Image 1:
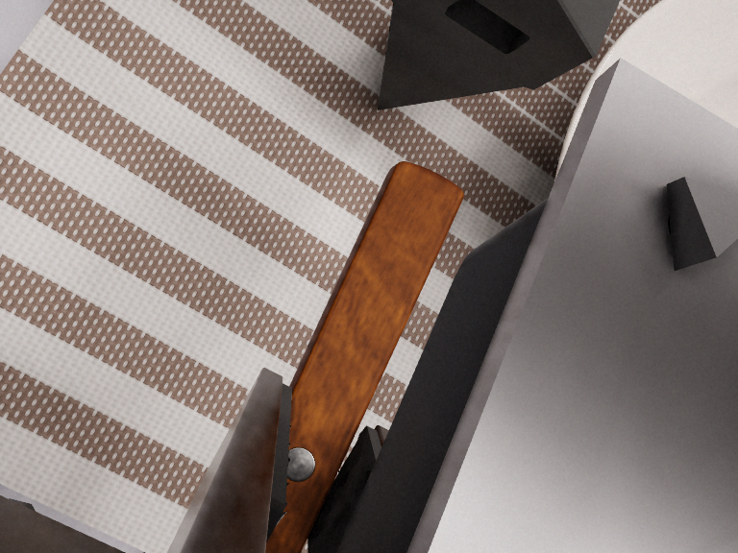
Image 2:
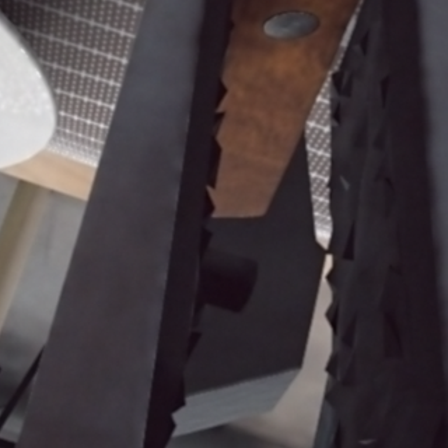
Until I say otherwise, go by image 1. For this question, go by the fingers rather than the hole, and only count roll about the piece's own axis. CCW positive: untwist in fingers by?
-10°
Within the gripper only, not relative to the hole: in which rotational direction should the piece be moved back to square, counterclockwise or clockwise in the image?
Clockwise
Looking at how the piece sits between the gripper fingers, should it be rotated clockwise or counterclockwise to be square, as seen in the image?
Clockwise
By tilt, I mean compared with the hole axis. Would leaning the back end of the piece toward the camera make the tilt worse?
Yes
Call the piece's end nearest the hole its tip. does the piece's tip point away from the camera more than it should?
yes
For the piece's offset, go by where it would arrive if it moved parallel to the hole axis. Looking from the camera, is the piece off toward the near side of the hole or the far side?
Far side
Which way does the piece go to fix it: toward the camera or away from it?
Toward the camera, 1.6 mm.
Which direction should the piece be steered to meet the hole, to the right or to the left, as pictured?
It should be steered to the left.
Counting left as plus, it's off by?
-2.4 mm
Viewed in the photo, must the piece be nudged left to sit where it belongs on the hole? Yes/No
Yes
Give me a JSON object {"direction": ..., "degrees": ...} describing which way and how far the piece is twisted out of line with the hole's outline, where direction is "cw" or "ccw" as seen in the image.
{"direction": "ccw", "degrees": 17}
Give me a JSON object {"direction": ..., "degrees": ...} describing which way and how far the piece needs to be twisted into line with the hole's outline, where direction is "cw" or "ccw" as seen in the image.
{"direction": "cw", "degrees": 17}
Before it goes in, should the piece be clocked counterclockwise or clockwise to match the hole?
clockwise
